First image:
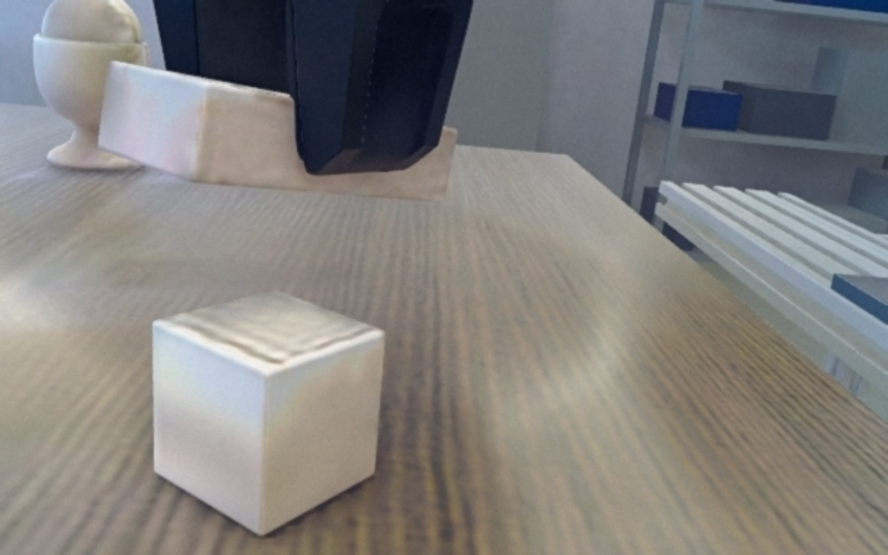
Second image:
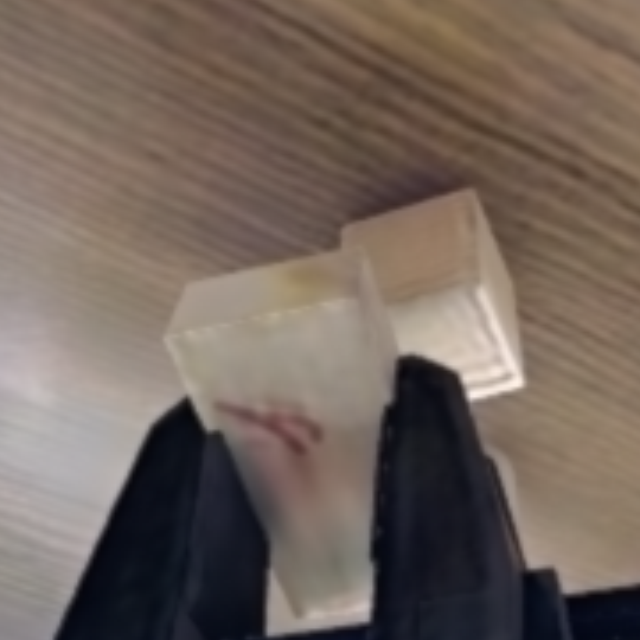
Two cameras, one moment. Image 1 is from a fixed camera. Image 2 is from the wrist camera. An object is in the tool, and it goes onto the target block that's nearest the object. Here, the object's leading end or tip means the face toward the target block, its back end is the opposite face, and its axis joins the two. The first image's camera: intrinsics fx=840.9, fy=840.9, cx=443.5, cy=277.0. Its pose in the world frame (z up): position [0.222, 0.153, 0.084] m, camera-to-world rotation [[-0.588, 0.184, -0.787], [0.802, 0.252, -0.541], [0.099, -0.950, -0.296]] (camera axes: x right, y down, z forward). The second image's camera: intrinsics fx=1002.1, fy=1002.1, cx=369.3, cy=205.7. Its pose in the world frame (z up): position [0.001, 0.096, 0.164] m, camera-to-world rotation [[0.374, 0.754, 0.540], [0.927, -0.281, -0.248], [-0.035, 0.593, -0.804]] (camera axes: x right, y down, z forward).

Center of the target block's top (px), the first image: (272, 325)
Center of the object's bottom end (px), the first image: (286, 178)
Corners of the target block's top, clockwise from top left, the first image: (149, 320), (276, 287), (389, 329), (266, 373)
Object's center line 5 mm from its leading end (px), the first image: (290, 151)
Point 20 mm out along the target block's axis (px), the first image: (276, 212)
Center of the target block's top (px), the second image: (431, 356)
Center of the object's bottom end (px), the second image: (332, 412)
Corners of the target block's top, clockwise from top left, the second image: (330, 322), (480, 280), (527, 388), (387, 422)
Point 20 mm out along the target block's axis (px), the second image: (433, 439)
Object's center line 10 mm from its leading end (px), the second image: (325, 454)
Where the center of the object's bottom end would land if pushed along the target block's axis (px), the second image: (340, 321)
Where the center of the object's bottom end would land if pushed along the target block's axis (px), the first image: (281, 290)

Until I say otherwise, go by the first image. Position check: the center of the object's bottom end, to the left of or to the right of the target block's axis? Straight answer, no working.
Right

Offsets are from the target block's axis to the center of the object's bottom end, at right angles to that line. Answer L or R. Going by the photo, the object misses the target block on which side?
R

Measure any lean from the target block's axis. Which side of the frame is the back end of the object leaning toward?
Right

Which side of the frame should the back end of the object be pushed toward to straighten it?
Left

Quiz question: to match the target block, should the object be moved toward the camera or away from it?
Toward it

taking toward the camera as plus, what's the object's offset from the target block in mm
-19 mm

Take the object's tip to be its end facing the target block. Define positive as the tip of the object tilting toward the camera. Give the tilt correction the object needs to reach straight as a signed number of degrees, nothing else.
-5

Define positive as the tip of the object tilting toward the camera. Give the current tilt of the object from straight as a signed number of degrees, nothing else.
5

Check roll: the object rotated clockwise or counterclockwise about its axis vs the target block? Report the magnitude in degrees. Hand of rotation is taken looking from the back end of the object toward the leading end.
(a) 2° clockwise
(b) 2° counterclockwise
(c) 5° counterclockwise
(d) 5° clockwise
d
